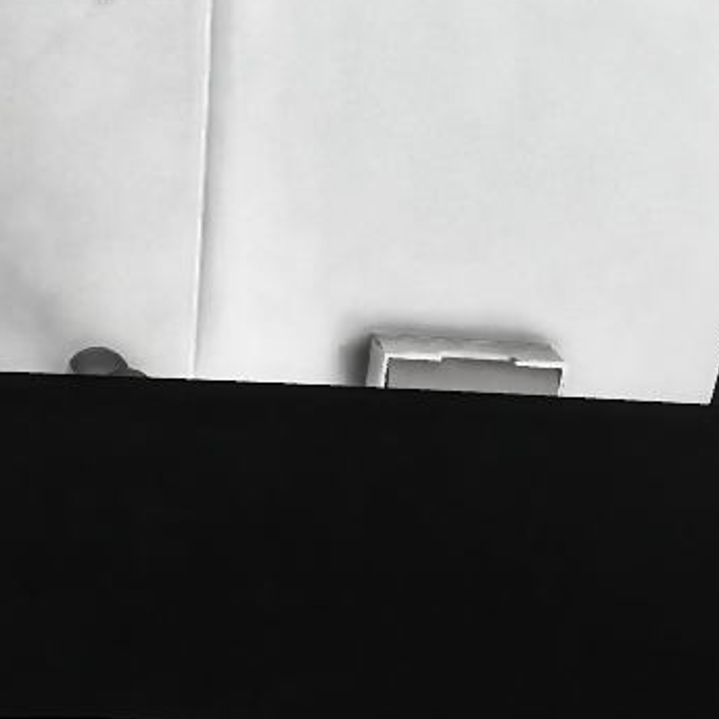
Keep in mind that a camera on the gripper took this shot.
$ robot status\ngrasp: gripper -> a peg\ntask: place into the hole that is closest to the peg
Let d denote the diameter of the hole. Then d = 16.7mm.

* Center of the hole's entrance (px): (97, 377)
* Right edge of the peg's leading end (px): (158, 402)
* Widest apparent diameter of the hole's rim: 66 px
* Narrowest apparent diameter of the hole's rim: 60 px
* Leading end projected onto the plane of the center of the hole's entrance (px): (127, 389)
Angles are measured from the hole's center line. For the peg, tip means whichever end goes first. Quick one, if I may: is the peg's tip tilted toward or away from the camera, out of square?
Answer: Away
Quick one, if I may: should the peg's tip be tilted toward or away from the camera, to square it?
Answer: Toward
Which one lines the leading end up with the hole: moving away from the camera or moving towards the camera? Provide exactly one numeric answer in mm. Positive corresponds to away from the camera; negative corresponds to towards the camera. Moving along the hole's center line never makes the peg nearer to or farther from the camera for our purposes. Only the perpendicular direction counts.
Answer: -2.3
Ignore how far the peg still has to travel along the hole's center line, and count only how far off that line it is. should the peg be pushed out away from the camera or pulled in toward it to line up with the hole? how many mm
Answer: pulled in toward the camera, 2.3 mm
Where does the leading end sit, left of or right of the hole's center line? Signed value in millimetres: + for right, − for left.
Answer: 8.0
